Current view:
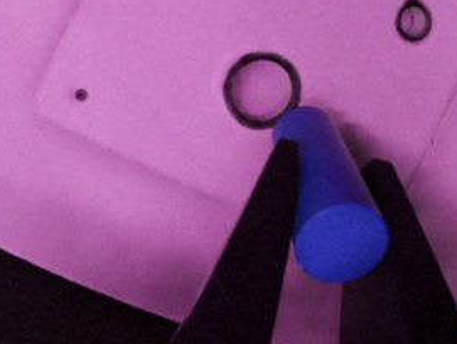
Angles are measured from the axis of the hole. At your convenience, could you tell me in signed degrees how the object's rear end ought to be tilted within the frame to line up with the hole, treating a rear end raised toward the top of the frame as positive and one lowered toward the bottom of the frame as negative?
+8°
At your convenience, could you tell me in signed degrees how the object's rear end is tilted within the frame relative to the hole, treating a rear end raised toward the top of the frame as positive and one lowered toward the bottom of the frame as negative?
-8°
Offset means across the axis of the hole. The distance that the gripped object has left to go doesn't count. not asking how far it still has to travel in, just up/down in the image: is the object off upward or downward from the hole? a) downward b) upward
a
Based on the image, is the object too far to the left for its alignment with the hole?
No
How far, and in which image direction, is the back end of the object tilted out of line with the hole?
8° to the left
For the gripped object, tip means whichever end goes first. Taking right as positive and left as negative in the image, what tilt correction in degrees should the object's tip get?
-8°
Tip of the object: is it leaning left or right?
Right.
